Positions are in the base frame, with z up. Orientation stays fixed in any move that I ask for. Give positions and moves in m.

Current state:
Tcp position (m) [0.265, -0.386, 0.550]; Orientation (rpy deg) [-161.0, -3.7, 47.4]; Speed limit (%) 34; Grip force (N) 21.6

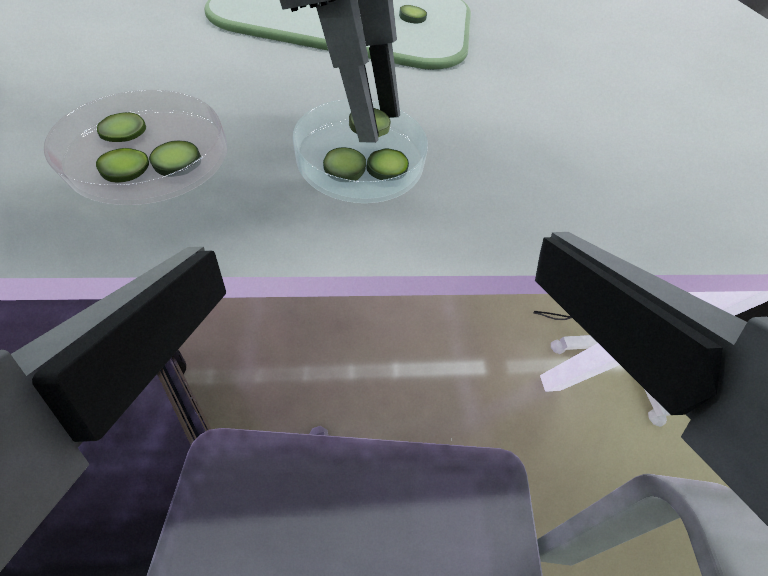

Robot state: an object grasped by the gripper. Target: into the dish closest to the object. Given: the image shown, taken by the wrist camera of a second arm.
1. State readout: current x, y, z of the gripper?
[0.265, -0.386, 0.550]

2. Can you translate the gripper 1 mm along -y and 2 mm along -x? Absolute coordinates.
[0.263, -0.387, 0.550]

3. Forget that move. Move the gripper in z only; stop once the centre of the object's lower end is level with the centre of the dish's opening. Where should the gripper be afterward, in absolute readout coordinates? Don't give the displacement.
[0.265, -0.386, 0.548]
